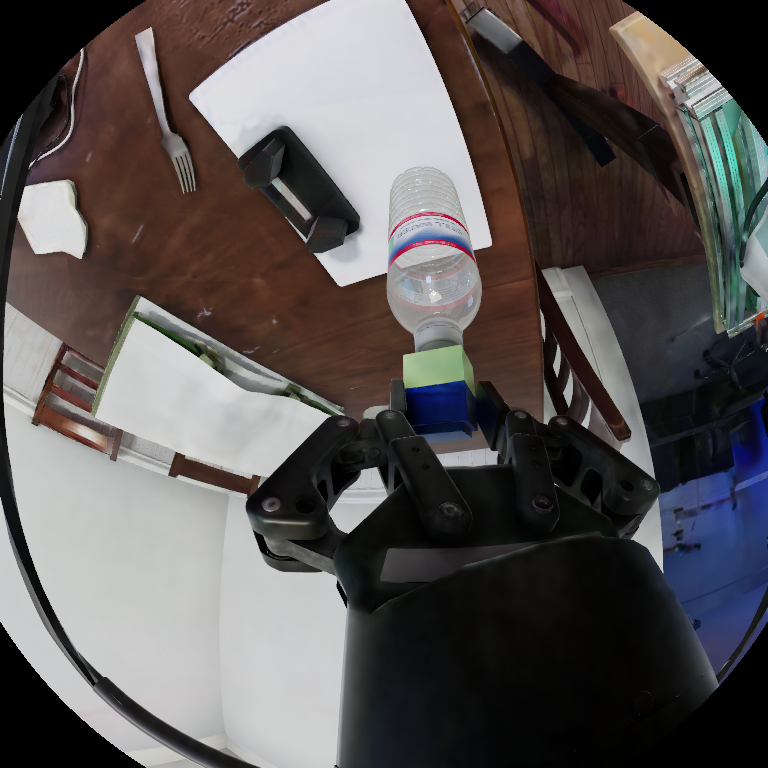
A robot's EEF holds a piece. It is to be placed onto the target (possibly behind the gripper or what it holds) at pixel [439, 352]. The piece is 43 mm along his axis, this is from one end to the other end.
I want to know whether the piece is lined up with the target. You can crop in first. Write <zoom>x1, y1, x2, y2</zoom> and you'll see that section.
<zoom>360, 290, 510, 440</zoom>
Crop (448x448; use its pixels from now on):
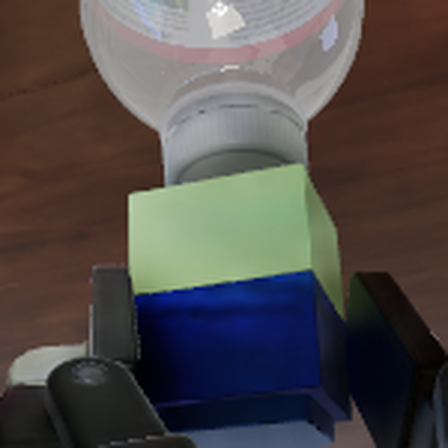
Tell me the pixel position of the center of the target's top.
(237, 186)
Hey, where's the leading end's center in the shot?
(238, 212)
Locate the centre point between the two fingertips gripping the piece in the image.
(236, 312)
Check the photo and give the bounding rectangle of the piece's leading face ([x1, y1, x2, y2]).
[127, 161, 336, 253]
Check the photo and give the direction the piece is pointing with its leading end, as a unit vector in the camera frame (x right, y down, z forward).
[0.01, -0.94, 0.34]
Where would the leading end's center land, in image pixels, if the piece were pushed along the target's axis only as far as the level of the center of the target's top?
(236, 187)
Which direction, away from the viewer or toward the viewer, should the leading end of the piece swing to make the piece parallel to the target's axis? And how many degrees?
Away, 8 deg
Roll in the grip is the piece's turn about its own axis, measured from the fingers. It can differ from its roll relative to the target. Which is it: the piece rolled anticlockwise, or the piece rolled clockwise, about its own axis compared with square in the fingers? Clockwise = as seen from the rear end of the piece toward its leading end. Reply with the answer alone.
Anticlockwise
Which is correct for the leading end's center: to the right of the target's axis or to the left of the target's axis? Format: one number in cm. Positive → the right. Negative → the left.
-0.02
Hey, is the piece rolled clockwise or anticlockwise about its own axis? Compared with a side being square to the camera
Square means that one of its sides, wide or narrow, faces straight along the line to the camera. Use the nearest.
Anticlockwise
